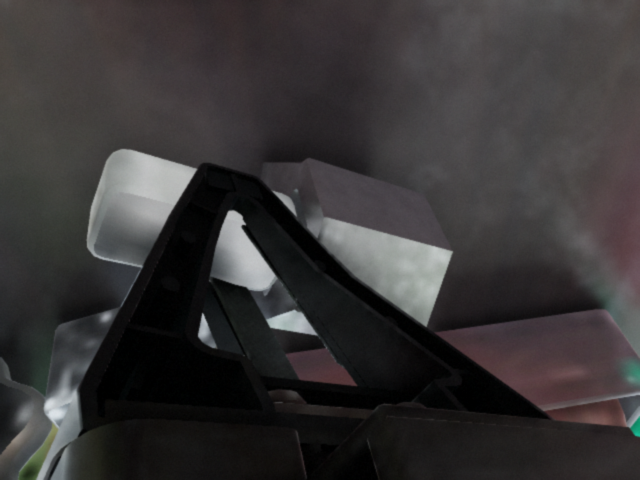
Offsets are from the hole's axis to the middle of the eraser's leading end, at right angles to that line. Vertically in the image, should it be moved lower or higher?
Higher
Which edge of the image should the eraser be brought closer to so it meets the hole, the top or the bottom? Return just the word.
top
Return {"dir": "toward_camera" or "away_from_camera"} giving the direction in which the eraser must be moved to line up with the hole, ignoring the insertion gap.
{"dir": "away_from_camera"}
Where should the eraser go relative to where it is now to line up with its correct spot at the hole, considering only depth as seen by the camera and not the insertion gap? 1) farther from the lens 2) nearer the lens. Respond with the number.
1
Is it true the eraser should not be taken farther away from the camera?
No
